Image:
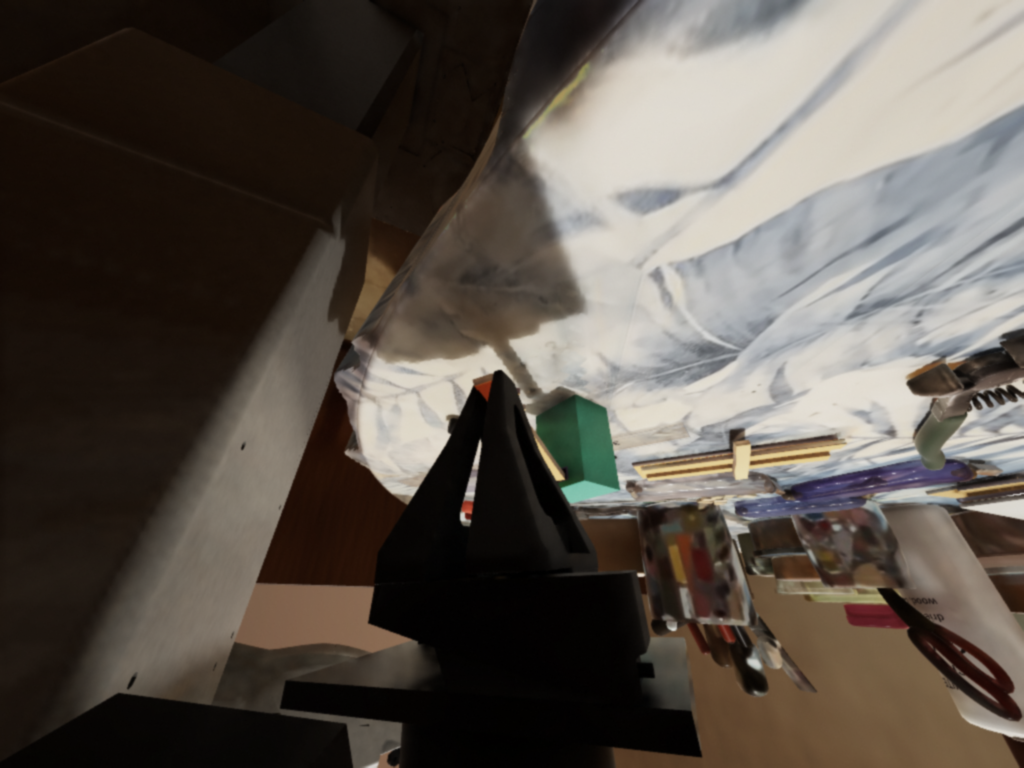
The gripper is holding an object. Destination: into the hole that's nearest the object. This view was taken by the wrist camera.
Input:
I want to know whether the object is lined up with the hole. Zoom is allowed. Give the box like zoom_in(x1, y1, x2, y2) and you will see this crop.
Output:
zoom_in(510, 430, 610, 530)
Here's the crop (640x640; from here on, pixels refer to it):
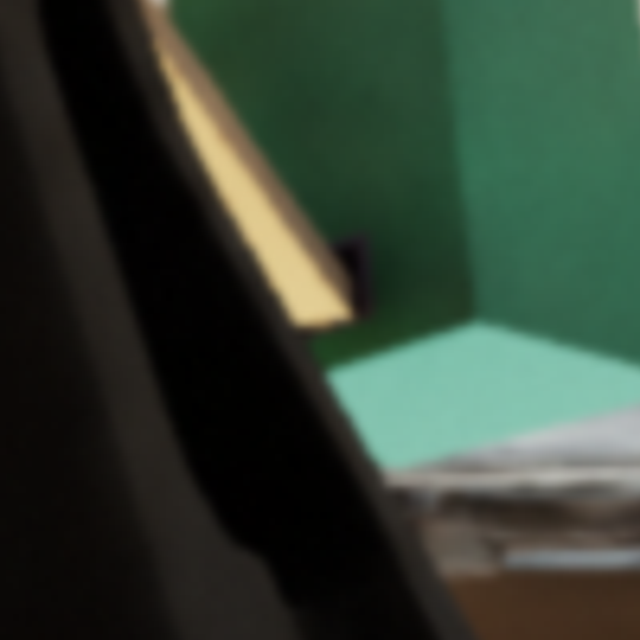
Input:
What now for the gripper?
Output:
Swing the object's rear end 18.4 degrees toward the bottom of the picture and 23.3 degrees to the far side, pivoting on its leading end. Turn it 2.9 degrees clockwise, as seen from its rear end. Move the object 1 mm toward the top of the picture and 2 mm to the far side. Then guide it straight in.
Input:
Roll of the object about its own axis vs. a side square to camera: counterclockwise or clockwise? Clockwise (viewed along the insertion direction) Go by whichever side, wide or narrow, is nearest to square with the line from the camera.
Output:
Clockwise
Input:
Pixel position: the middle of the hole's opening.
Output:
(307, 295)
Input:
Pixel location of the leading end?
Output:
(293, 307)
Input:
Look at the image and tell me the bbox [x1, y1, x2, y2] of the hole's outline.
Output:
[255, 244, 361, 340]
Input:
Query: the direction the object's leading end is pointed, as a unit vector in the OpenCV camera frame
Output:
[0.41, 0.61, 0.68]
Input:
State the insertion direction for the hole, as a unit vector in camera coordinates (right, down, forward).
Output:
[0.80, 0.33, 0.50]
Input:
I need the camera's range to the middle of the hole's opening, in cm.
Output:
21.3 cm
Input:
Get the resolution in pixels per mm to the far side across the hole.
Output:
7.2
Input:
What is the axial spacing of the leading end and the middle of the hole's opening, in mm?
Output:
3
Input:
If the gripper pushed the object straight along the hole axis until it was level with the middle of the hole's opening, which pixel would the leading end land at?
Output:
(317, 313)
